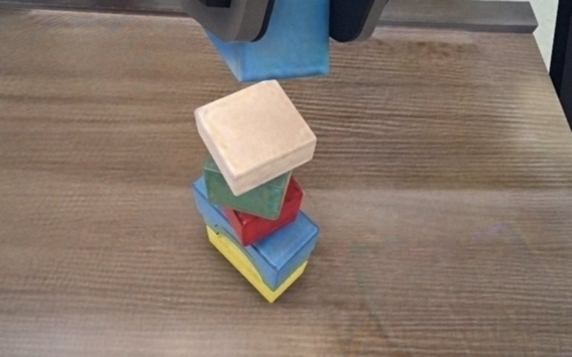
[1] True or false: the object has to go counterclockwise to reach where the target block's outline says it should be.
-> False.
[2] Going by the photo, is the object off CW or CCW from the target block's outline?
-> It's off 2.4° CCW.
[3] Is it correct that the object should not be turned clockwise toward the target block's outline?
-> No
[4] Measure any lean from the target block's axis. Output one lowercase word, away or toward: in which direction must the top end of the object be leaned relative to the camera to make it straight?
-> toward
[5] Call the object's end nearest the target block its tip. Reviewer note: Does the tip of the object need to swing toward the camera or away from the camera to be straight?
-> The tip needs to swing 10.0° away from the camera.
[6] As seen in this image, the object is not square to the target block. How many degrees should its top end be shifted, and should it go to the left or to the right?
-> 24.5 degrees, to the left
